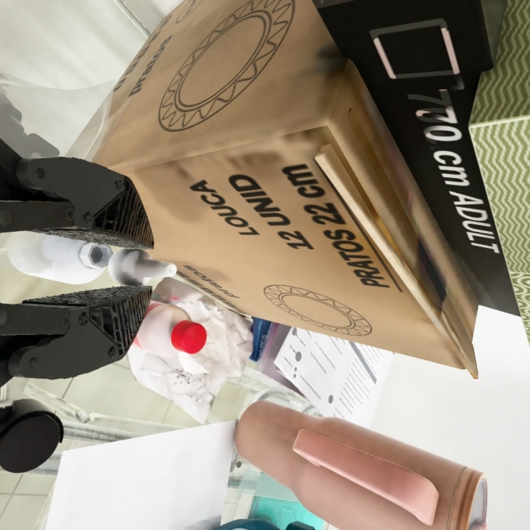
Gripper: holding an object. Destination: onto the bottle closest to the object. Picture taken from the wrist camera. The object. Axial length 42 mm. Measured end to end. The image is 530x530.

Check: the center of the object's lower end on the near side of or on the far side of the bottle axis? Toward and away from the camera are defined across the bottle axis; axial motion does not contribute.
Far side
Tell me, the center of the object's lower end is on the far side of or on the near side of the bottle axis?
Far side
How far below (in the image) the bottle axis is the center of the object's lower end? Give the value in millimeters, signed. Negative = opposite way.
+5.0
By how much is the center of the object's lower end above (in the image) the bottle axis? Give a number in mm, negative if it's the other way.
-5.0
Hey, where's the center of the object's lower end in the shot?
[124, 266]
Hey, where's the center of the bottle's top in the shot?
[101, 255]
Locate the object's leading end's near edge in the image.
[107, 265]
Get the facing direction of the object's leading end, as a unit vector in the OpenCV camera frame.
[-0.76, -0.03, 0.65]
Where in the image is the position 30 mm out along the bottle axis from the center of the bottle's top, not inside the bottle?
[127, 257]
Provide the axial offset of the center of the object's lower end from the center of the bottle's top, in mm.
22.0 mm
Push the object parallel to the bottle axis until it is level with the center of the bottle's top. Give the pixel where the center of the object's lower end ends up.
[106, 264]
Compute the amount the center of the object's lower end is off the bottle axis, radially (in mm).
6.1 mm
